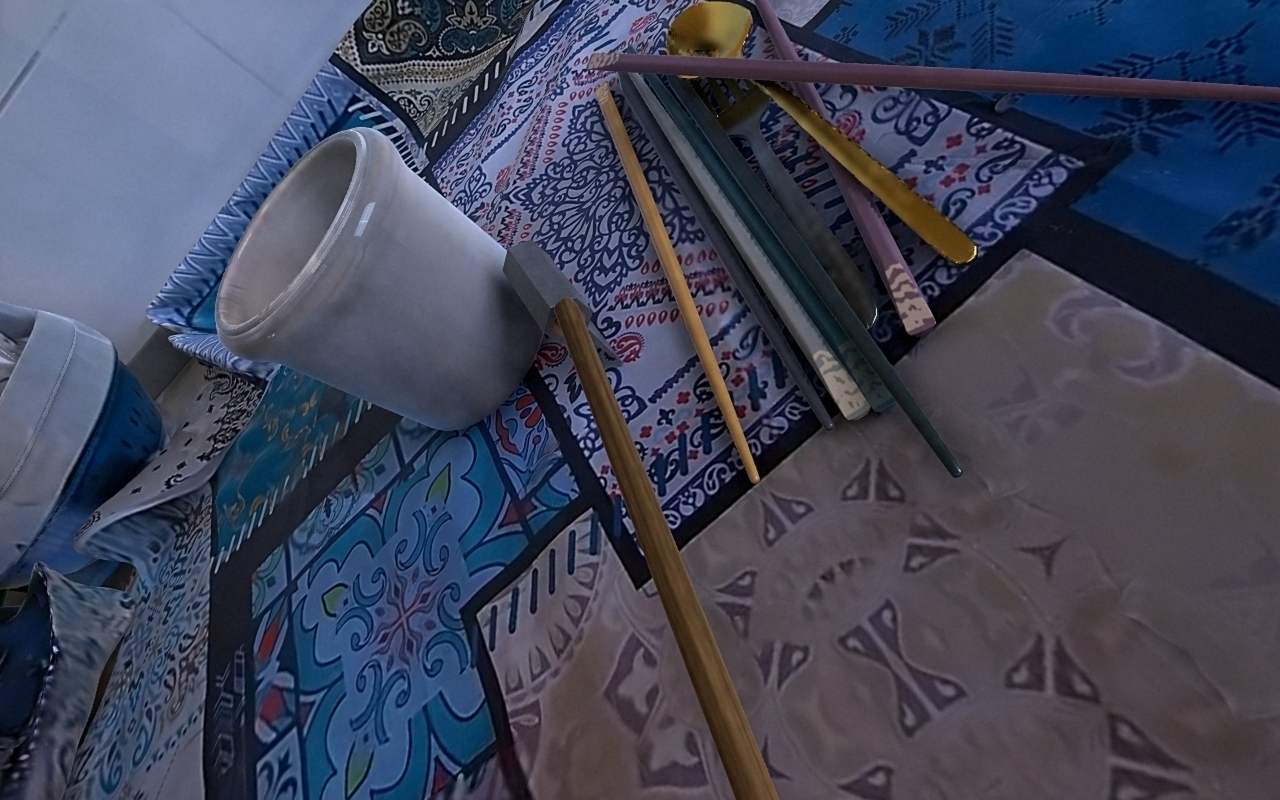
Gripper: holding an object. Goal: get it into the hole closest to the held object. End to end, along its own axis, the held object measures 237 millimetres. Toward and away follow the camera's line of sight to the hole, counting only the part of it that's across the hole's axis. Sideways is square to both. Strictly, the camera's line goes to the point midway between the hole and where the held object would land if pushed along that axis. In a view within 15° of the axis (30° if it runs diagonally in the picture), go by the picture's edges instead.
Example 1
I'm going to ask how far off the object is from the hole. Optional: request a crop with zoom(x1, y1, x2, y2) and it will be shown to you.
zoom(520, 250, 640, 370)
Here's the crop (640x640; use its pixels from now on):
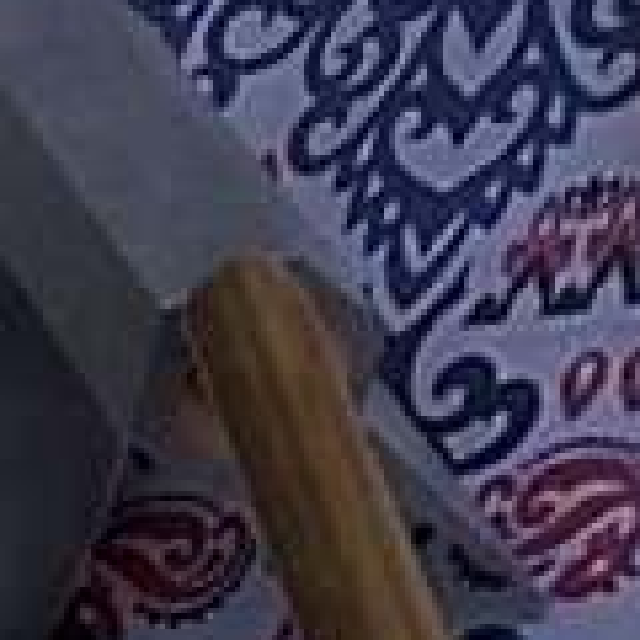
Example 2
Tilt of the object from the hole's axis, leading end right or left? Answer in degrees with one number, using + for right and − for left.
+9
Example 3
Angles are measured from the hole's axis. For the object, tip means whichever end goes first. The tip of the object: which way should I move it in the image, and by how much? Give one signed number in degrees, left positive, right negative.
9°
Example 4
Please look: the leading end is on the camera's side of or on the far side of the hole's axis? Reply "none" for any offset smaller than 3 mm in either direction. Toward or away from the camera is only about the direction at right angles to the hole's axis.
camera's side
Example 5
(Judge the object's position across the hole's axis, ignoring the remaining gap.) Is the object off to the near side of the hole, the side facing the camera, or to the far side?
near
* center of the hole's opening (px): (259, 383)
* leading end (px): (241, 299)
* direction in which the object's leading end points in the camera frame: [-0.30, -0.67, 0.68]
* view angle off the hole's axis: 39°
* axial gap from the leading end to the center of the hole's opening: 3.4 mm
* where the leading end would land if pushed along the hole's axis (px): (221, 272)
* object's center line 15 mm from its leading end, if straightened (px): (336, 427)
